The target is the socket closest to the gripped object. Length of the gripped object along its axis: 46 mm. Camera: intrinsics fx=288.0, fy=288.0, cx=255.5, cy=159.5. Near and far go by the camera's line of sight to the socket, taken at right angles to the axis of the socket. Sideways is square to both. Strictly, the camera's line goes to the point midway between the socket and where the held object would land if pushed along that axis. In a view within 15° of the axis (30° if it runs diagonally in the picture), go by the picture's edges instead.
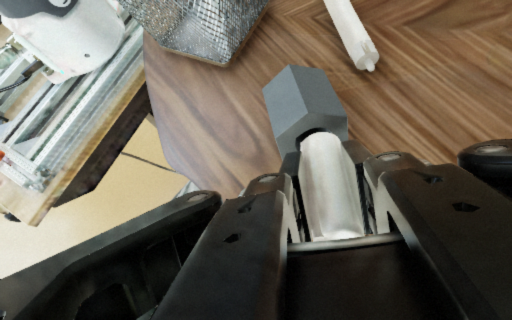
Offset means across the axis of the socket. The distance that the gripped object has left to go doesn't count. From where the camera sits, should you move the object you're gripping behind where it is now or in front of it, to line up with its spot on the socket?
Behind
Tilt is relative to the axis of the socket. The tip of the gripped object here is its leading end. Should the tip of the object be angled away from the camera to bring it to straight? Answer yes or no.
no
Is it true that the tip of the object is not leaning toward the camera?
Yes
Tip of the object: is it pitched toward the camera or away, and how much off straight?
Away, 4°
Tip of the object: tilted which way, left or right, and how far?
8° to the right
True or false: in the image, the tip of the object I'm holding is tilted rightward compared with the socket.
True
